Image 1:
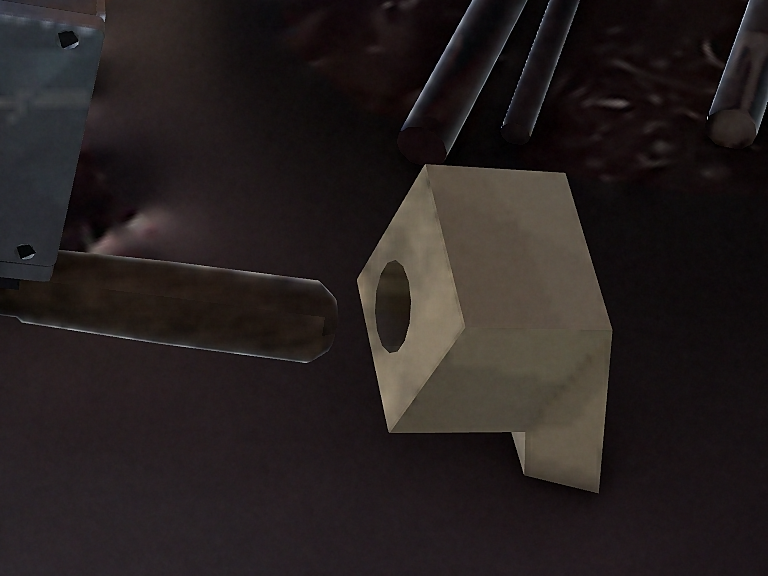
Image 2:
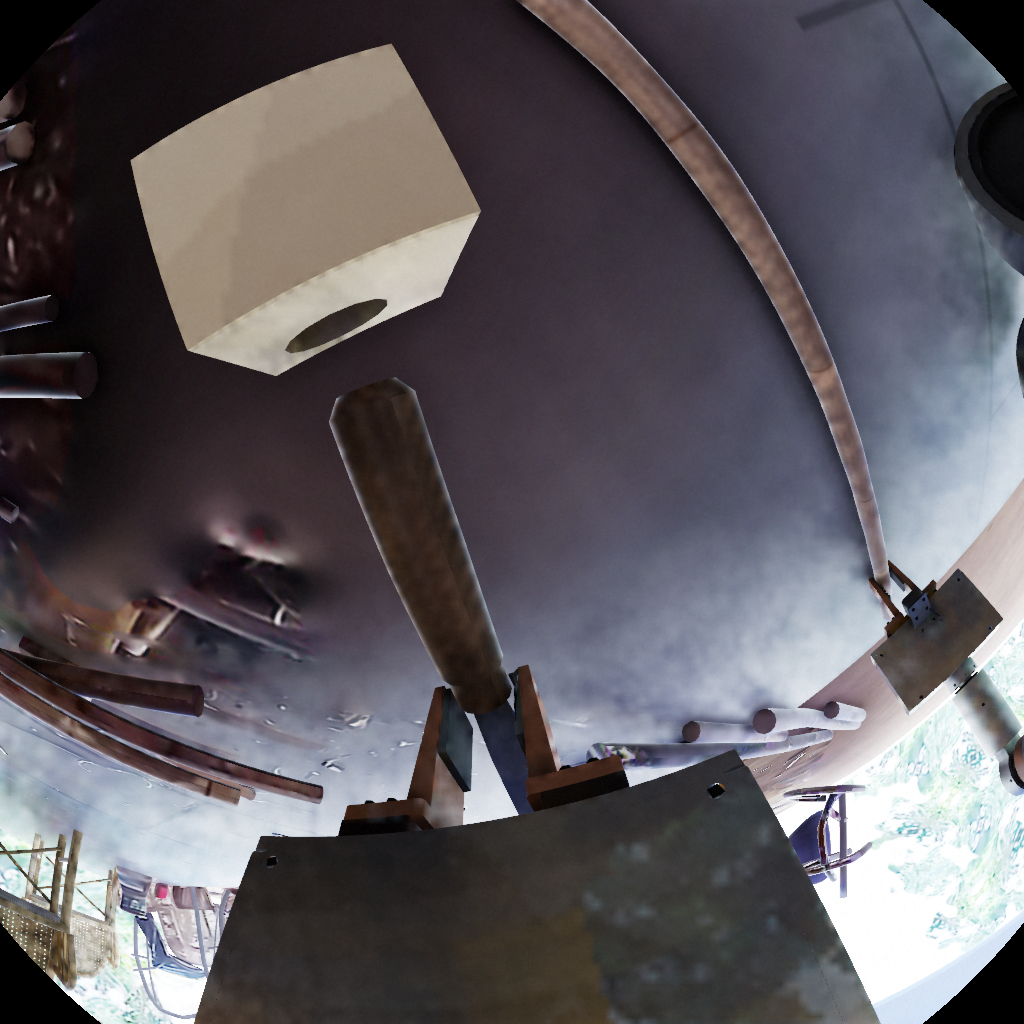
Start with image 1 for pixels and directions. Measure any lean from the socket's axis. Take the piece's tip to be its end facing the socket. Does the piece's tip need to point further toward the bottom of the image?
No
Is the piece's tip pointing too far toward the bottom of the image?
Yes
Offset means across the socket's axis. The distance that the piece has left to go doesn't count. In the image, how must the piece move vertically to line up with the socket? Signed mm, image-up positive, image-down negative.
+7 mm
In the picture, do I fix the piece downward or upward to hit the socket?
Fix it upward in the picture.
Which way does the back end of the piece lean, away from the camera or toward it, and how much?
Away from the camera, 3 degrees.
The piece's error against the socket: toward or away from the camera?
Away
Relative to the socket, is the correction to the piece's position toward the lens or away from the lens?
Toward the lens
